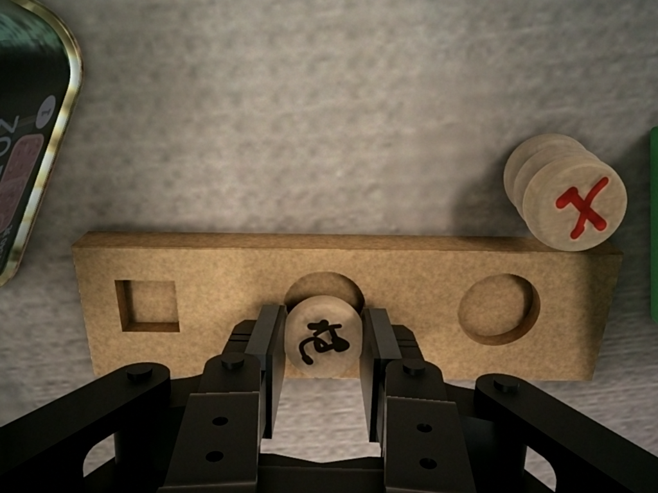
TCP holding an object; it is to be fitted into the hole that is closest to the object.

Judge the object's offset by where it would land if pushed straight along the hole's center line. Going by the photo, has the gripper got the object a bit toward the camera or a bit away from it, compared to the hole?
A bit away from the camera, 6.6 mm.

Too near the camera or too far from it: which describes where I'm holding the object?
Too far from it.

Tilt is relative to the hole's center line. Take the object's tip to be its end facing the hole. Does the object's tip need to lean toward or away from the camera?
It needs to lean toward the camera.
